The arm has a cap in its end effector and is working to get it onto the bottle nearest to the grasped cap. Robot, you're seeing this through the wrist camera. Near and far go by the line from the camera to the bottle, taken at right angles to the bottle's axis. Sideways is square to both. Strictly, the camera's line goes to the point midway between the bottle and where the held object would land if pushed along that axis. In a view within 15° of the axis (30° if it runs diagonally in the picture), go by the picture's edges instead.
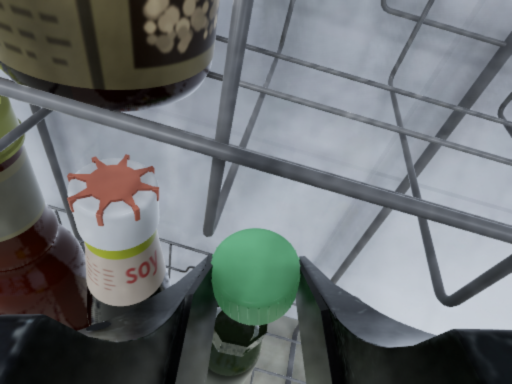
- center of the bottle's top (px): [240, 314]
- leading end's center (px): [255, 283]
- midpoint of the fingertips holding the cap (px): [255, 253]
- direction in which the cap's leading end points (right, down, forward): [-0.01, 0.70, 0.72]
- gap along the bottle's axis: 28.3 mm
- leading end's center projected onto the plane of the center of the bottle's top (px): [243, 310]
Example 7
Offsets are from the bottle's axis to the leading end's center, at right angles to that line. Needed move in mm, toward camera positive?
2.4 mm
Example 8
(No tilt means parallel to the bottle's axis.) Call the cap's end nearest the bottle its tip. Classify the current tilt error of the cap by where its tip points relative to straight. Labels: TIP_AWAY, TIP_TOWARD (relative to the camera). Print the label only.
TIP_AWAY
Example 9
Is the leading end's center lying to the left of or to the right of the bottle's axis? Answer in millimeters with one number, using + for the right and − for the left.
1.0
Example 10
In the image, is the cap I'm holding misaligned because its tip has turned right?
Yes
